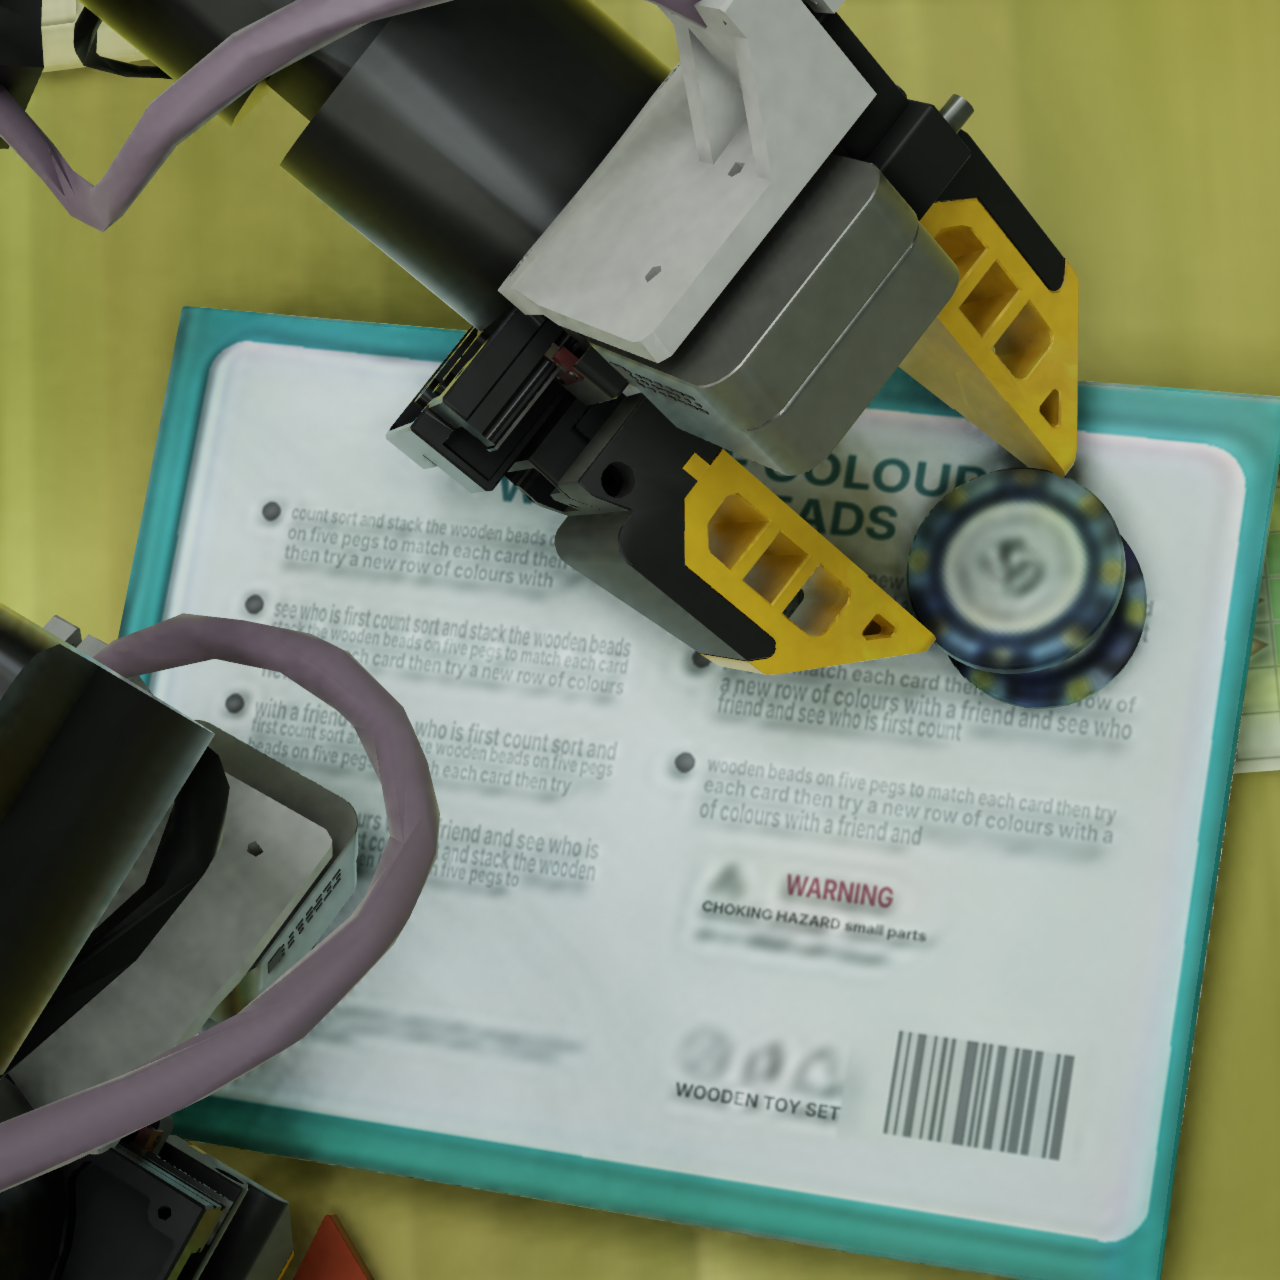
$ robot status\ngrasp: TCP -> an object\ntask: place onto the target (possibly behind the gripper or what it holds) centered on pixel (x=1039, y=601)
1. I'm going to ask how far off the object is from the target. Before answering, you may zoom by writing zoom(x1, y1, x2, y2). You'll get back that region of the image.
zoom(850, 380, 1250, 780)
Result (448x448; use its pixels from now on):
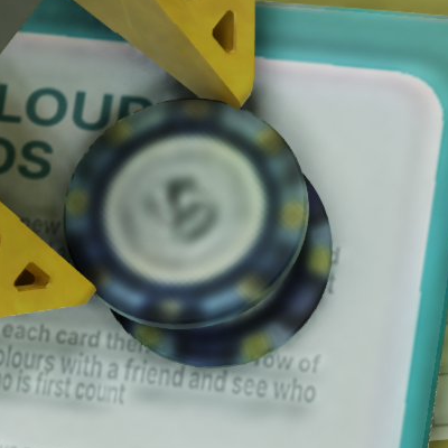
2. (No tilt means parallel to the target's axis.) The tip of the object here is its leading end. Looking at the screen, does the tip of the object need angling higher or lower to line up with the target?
Higher
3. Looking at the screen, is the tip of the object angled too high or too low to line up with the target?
Too low
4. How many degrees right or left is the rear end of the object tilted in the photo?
8° left.
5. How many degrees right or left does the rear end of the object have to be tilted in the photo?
8° right.
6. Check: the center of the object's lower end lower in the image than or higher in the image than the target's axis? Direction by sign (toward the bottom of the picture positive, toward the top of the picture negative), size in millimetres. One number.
-3
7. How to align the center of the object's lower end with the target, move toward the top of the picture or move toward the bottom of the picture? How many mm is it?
Down, 3 mm
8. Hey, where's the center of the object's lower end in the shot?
(186, 216)
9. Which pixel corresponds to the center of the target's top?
(212, 248)
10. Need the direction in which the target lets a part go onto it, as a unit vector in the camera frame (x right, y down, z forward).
[0.16, 0.16, 0.97]
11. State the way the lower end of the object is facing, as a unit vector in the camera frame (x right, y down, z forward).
[0.28, 0.35, 0.89]
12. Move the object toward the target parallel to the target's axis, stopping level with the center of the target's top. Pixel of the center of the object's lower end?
(187, 231)
